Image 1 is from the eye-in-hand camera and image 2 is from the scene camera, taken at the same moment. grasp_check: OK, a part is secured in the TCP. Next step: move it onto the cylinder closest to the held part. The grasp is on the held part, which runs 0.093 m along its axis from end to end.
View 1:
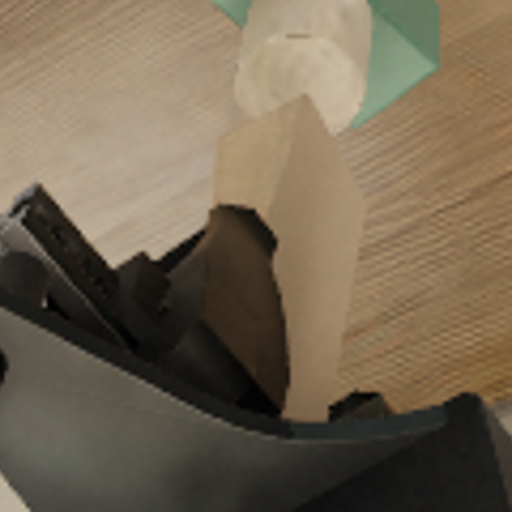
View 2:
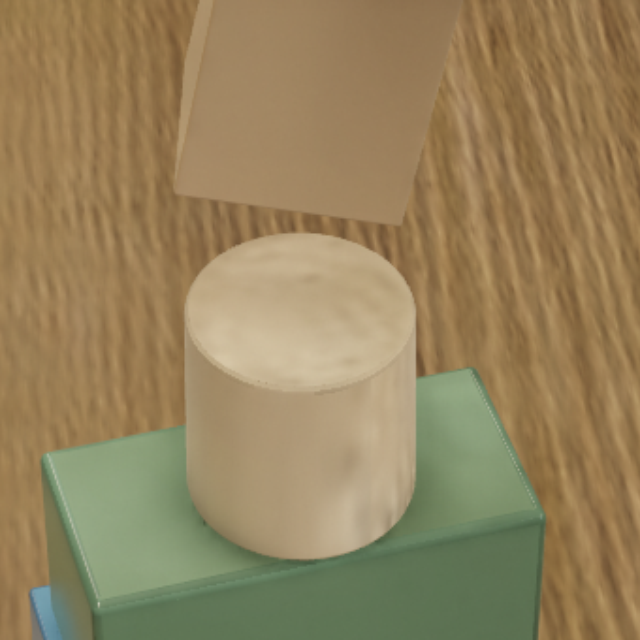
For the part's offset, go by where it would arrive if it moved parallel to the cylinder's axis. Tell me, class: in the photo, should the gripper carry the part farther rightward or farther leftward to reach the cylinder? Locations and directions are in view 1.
It should carry it farther leftward.

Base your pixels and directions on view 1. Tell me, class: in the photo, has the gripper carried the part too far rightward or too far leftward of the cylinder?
It has carried it too far rightward.

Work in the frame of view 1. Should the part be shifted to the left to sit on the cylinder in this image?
Yes

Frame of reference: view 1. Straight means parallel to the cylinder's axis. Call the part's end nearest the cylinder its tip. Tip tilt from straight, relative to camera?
13° away from the camera.

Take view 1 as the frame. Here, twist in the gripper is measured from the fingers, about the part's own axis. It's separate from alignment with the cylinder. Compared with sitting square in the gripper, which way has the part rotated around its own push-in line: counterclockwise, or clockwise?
It has rotated clockwise, by 8 degrees.
